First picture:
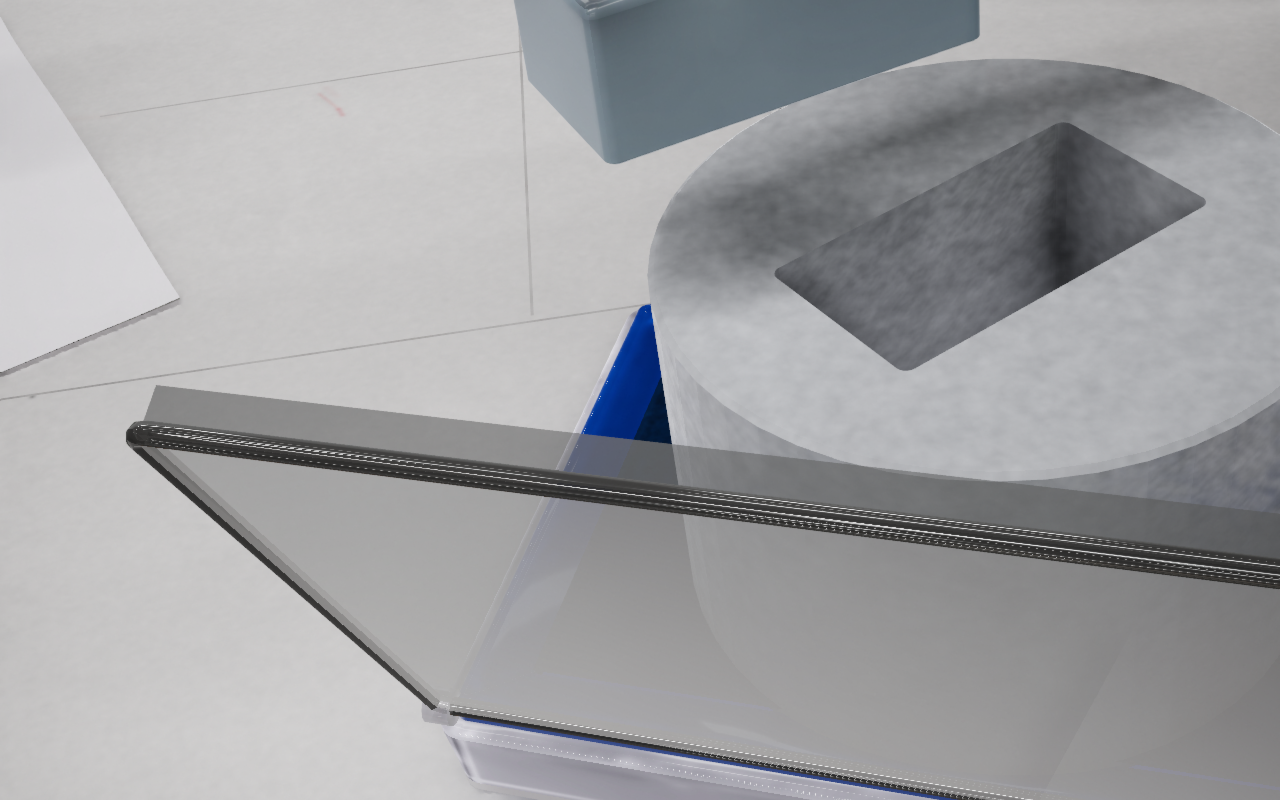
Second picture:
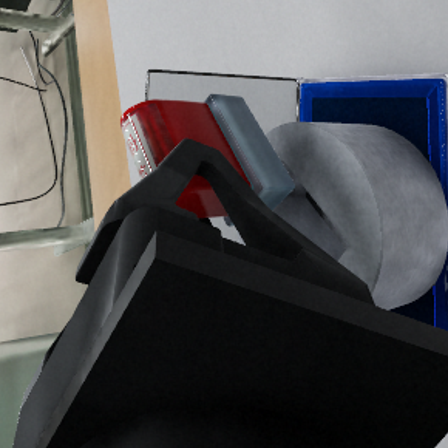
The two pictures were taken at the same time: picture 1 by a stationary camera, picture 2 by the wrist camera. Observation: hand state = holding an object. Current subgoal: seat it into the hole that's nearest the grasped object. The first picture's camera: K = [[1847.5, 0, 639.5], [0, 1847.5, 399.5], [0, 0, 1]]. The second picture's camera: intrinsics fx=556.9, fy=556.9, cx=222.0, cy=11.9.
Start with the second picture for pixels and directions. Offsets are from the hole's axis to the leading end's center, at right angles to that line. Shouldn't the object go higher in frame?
No
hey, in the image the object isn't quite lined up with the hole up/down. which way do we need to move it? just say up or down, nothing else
down
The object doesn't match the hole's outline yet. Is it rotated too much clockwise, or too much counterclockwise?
It's rotated too much clockwise.
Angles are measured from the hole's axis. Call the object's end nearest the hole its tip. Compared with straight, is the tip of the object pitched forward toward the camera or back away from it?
The tip is pitched back away from the camera.
